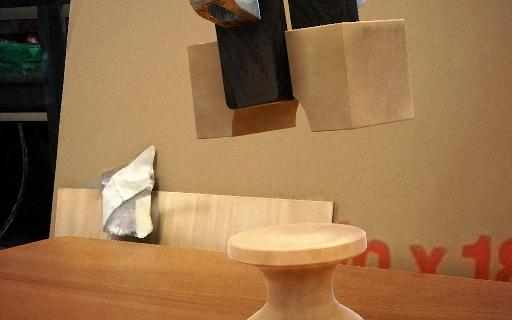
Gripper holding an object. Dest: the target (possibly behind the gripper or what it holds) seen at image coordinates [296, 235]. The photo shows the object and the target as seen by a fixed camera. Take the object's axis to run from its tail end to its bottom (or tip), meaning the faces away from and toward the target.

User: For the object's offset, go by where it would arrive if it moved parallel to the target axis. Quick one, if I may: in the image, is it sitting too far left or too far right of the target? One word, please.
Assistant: right
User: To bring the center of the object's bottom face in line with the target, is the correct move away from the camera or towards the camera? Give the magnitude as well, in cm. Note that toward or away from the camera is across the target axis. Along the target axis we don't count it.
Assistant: towards, 0.73 cm
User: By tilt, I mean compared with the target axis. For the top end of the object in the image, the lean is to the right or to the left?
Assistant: left
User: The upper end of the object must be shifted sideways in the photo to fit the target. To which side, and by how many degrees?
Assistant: Right, 2°
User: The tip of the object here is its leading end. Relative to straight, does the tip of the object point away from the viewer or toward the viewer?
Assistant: toward
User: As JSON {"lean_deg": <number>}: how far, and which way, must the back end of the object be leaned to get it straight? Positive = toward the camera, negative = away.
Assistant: {"lean_deg": 3}
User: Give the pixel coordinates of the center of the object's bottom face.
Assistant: (302, 129)
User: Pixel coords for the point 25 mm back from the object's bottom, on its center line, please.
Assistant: (293, 45)
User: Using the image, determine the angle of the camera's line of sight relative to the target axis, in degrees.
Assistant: 79°
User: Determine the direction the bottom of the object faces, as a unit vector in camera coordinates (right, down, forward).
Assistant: [0.11, 0.99, 0.07]
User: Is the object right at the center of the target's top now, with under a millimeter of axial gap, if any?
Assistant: no
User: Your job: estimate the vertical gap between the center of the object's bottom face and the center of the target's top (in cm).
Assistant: 3.03 cm
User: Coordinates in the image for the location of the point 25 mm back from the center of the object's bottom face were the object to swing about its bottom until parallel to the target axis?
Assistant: (297, 44)
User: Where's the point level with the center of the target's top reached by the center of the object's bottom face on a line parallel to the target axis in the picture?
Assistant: (308, 230)
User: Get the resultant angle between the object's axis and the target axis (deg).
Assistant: 4°
